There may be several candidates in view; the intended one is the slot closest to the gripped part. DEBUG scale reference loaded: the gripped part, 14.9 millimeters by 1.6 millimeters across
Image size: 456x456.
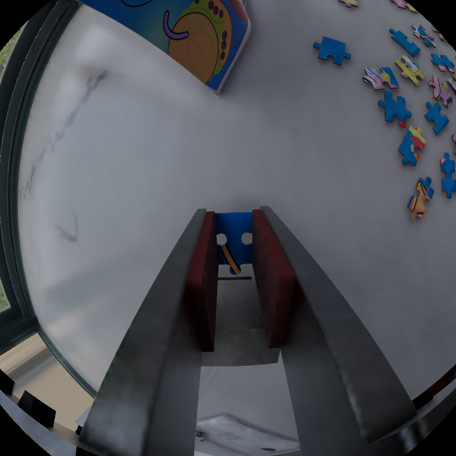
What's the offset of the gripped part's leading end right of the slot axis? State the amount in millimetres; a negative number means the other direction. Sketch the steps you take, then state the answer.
Leading end at (235, 274), slot at (234, 278)
Gap along the axis ≈ 7.5 mm
Pushed straight in, it lands at (235, 290)
Its miss has a component of 0.9 px right
Scale that way ≈ 2.28 px/mm
Offset = 0.9 / 2.28 = 0.4 mm
=> 0.4
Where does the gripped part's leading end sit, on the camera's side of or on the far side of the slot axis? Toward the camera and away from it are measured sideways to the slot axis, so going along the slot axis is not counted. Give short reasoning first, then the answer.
Leading end at (235, 274), slot at (234, 278)
Gap along the axis ≈ 7.5 mm
Pushed straight in, it lands at (235, 290)
Its miss has a component of 11.6 px towards the camera
Scale that way ≈ 1.09 px/mm
Offset = 11.6 / 1.09 = 10.6 mm
=> Camera's side
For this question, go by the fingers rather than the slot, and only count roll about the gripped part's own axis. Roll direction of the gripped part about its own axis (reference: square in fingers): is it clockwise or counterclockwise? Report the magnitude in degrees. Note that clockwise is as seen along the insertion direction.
2° clockwise
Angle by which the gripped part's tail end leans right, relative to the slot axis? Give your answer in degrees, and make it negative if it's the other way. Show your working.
Leading end at (235, 274)
20 mm back along its center line: (233, 225)
If it were straight, that would be at (234, 225)
The difference has a component of 1.4 px left
At about 2.7 px/mm, that's 1.4 / 2.7 = 0.5 mm
Its tail end leans asin(0.5 / 20) = 1° that way, so its leading end points right
=> -1
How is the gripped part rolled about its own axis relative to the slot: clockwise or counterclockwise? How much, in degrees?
3° clockwise
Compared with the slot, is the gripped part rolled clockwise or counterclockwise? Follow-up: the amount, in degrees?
3° clockwise
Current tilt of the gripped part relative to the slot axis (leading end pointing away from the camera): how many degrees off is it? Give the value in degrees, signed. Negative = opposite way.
0
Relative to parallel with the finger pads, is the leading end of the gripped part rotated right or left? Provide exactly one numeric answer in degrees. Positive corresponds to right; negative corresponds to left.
0
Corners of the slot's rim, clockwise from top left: (217, 277), (251, 276), (252, 279), (216, 280)
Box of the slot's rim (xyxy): [216, 276, 252, 280]
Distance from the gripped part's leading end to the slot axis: 10.7 mm
